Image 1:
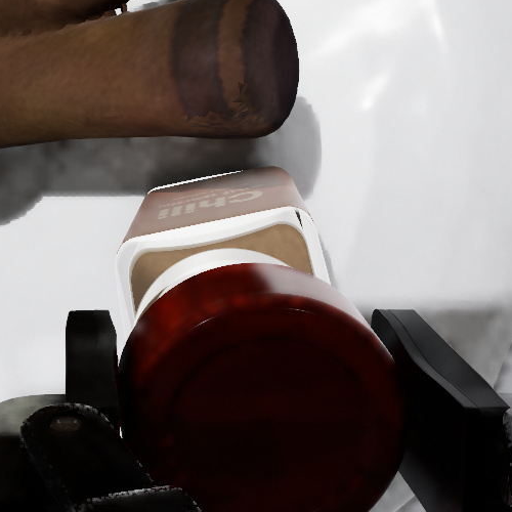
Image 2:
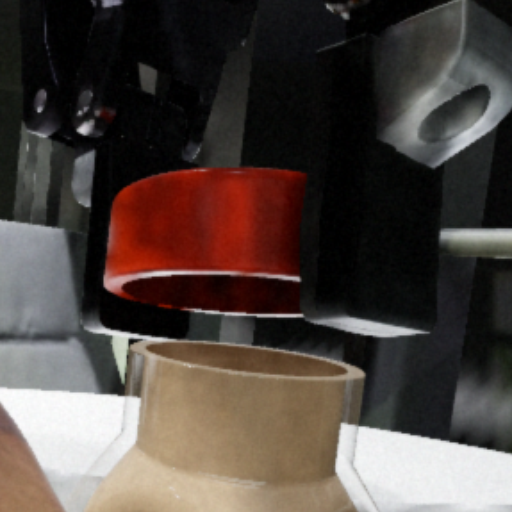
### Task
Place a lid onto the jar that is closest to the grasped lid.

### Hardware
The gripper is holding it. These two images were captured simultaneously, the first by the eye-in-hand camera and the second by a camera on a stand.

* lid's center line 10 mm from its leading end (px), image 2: (240, 238)
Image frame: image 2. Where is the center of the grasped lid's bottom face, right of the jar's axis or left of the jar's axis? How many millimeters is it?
2.3 mm left
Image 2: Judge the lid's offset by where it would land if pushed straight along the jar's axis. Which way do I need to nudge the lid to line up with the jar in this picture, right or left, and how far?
Right, 2.3 mm
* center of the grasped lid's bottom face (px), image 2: (236, 297)
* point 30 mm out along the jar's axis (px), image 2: (264, 172)
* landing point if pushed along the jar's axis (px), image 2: (230, 354)
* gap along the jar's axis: 9.6 mm
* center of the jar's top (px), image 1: (232, 370)
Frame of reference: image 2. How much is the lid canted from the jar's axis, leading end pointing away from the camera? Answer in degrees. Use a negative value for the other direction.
-12
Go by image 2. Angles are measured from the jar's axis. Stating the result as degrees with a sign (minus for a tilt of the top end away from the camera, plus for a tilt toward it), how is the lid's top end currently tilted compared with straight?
-12°
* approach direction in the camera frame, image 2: [-0.09, 0.99, 0.11]
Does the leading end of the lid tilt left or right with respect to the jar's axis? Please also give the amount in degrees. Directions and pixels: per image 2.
2° right
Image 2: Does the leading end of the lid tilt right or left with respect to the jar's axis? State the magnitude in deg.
2° right
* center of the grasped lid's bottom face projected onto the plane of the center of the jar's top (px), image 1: (246, 366)
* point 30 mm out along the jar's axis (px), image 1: (234, 439)
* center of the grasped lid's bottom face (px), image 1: (247, 385)
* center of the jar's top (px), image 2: (244, 356)
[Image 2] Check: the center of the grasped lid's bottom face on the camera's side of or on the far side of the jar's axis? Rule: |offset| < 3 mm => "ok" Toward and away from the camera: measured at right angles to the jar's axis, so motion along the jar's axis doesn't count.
ok
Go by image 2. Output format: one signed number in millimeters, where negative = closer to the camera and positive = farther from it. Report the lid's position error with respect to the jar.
1.1
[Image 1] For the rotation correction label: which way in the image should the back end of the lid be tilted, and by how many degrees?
Left, 10°
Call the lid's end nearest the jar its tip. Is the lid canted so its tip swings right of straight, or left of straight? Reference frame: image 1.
Left
